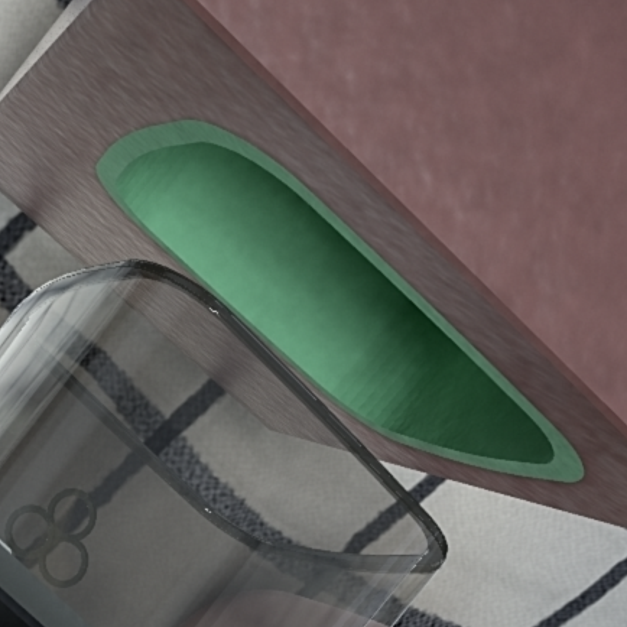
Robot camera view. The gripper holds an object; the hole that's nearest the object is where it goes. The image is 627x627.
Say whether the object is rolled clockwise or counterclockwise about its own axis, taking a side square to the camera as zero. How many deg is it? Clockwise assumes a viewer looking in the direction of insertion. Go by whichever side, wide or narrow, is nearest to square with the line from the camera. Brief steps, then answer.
Across its leading end, its midline runs from (59, 274) to (353, 561)
Square to the camera, that would run from (42, 296) to (391, 557)
So it's rolled about 21° clockwise
Answer: clockwise, 21 deg

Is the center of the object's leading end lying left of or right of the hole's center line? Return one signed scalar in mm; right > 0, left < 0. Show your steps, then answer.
Leading end at (214, 425), hole at (312, 310)
Gap along the axis ≈ 22.5 mm
Pushed straight in, it lands at (310, 308)
Its miss has a component of 3.0 px left
Scale that way ≈ 6.66 px/mm
Offset = 3.0 / 6.66 = 0.5 mm
Answer: -0.5

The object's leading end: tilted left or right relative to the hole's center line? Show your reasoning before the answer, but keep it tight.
Leading end at (214, 425)
30 mm back along its center line: (95, 579)
If it were straight, that would be at (88, 578)
The difference has a component of 5.8 px right
At about 6.61 px/mm, that's 5.8 / 6.61 = 0.9 mm
Its back end leans asin(0.9 / 30) = 2° that way, so its leading end points left
Answer: left

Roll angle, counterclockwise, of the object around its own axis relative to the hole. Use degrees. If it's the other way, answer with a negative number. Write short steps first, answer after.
Across its leading end, its midline runs from (59, 274) to (353, 561)
Matched to the hole, that would run from (56, 276) to (358, 562)
So it's rolled about 3° clockwise
Answer: -3

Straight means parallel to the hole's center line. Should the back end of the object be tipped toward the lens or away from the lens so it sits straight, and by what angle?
Away from the lens, 12°

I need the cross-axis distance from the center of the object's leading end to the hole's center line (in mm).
0.7 mm
